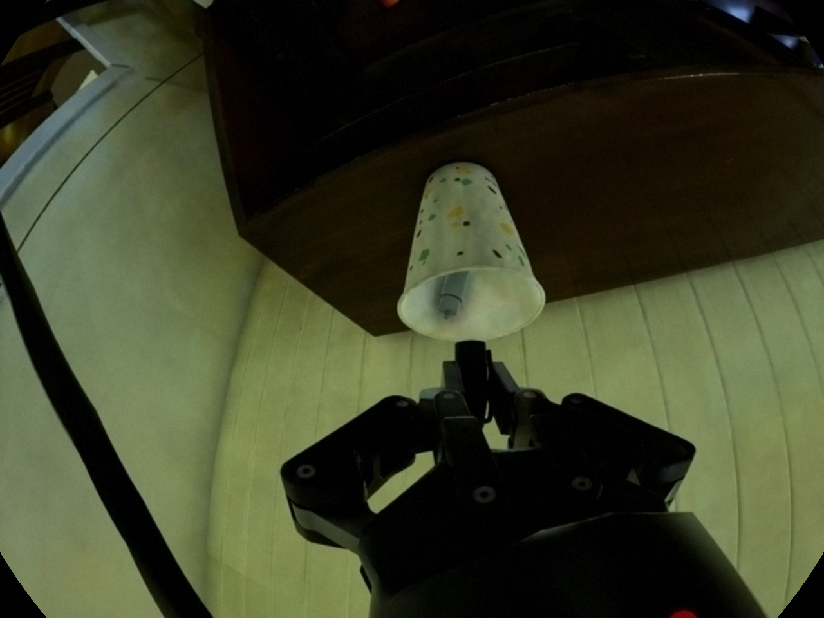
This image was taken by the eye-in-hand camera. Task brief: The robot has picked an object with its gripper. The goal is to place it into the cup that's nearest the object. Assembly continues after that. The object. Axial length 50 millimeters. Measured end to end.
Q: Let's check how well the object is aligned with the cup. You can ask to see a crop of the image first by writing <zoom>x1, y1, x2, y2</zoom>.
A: <zoom>300, 170, 600, 470</zoom>
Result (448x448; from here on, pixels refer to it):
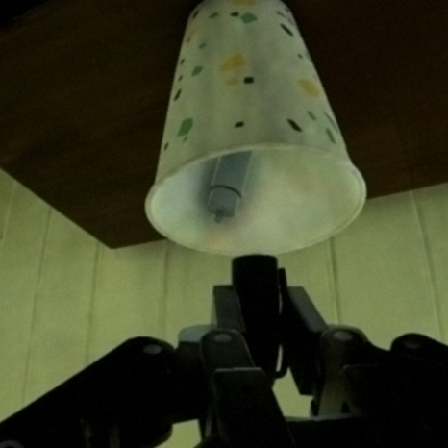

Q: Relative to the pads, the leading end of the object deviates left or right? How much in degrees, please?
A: Left, 0.3°

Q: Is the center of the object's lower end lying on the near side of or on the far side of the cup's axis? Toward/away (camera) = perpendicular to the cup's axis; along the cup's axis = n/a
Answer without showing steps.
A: Near side

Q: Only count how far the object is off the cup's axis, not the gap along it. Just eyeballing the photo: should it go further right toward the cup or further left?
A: It should go further right.

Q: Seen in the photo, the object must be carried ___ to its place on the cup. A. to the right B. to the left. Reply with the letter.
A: A

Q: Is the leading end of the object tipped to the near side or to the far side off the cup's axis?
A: Near side

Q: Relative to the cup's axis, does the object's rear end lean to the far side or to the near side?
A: Far side

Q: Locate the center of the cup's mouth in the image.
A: (255,210)

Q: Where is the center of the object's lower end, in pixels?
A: (254,260)

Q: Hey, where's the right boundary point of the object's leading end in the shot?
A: (277,259)

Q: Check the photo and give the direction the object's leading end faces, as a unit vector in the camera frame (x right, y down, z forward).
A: [0.02, -0.93, 0.37]

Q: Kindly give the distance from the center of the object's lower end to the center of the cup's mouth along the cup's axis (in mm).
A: 25.9 mm

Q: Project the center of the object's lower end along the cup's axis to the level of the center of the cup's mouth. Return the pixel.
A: (251,199)
